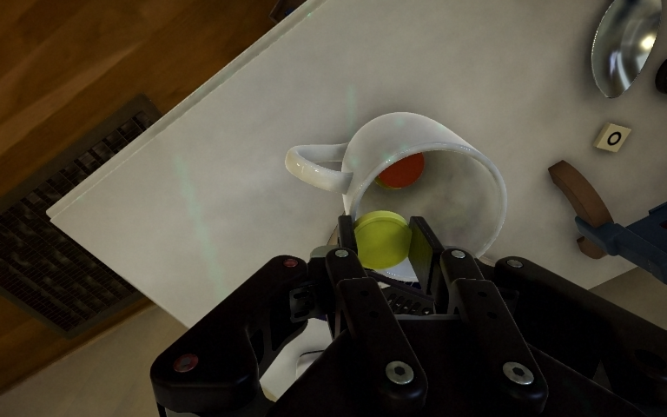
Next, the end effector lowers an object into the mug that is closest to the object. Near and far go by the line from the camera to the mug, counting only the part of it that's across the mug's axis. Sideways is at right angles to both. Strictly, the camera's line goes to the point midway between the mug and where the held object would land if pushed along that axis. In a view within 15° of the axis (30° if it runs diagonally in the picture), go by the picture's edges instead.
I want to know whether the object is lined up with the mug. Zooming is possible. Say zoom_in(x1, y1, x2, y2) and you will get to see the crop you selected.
zoom_in(210, 10, 610, 410)
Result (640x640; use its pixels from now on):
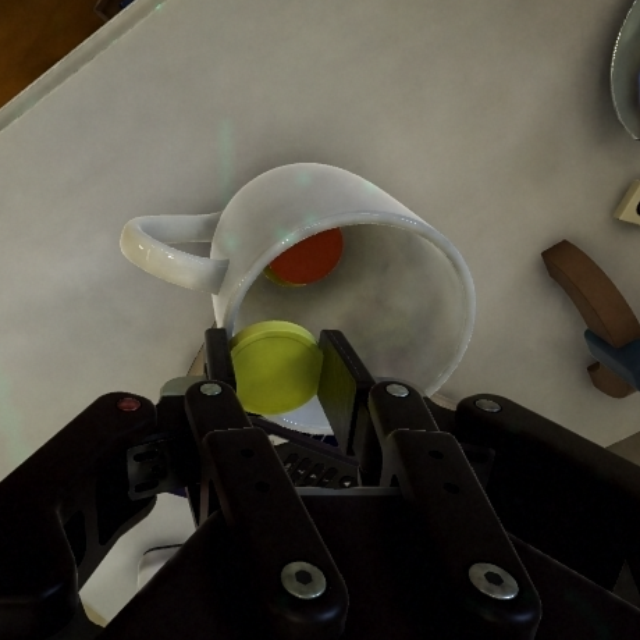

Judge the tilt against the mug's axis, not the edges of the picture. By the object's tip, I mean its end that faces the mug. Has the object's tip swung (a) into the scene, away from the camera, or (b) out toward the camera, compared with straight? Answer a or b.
b

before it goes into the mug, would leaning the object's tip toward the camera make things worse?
yes

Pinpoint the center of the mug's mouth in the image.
(349, 336)

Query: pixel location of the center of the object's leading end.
(270, 364)

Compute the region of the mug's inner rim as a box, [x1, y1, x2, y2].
[232, 224, 466, 428]

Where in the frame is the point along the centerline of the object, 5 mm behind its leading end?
(272, 373)

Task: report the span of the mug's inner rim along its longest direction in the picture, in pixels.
243

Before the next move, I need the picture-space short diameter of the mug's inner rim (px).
194

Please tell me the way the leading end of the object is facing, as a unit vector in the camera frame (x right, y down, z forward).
[-0.03, -0.51, 0.86]

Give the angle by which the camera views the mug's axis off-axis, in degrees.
35

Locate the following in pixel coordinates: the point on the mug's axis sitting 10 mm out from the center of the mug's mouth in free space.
(358, 352)

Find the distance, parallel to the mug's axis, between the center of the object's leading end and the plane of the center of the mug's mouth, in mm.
5.5 mm

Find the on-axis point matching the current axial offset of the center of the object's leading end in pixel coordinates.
(354, 345)

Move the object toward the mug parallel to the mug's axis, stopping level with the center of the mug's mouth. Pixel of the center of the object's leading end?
(267, 355)
